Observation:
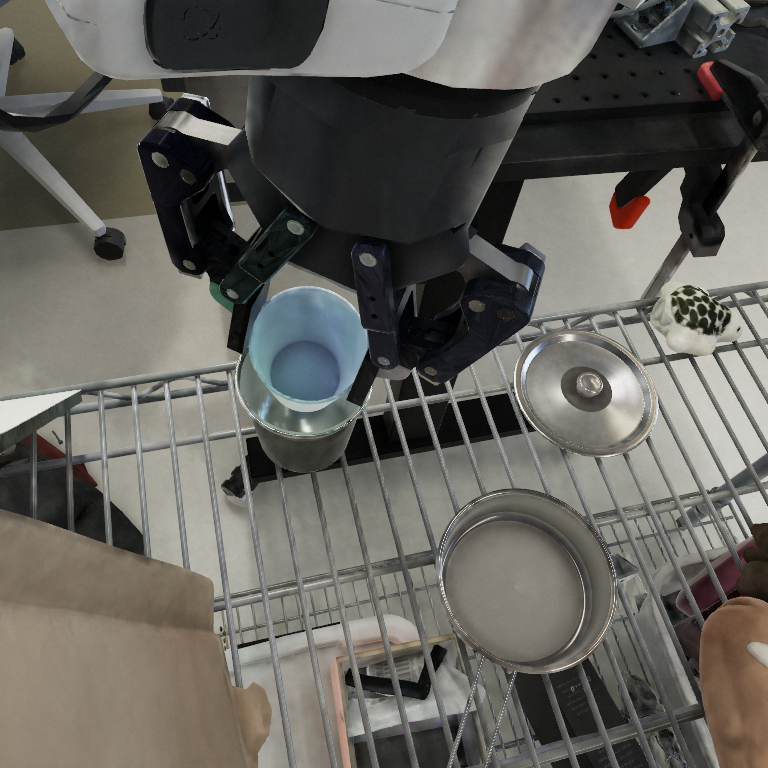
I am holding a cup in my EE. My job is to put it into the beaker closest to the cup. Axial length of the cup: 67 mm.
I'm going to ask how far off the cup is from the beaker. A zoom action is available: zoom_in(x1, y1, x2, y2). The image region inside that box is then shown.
zoom_in(180, 240, 470, 530)
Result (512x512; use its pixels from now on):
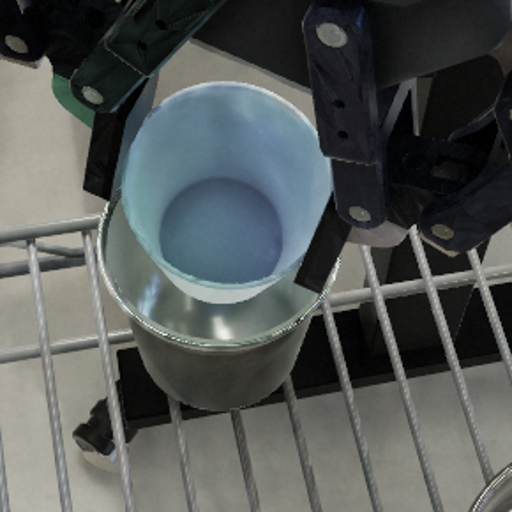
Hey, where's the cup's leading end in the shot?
(221, 238)
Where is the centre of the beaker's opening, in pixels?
(220, 238)
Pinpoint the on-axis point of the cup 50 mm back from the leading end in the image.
(228, 195)
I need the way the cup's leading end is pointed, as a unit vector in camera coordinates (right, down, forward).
[-0.14, 0.21, 0.97]
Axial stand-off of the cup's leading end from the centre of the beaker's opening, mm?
8 mm
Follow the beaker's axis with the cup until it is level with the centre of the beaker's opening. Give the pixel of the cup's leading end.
(221, 251)
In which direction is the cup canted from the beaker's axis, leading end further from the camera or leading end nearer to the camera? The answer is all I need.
Further
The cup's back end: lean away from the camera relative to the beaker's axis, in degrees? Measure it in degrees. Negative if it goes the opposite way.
-18.0
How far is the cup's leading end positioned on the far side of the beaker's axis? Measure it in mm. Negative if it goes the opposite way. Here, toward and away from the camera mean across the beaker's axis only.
-5
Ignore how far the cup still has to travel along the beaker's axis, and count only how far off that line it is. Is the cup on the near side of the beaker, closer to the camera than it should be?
Yes
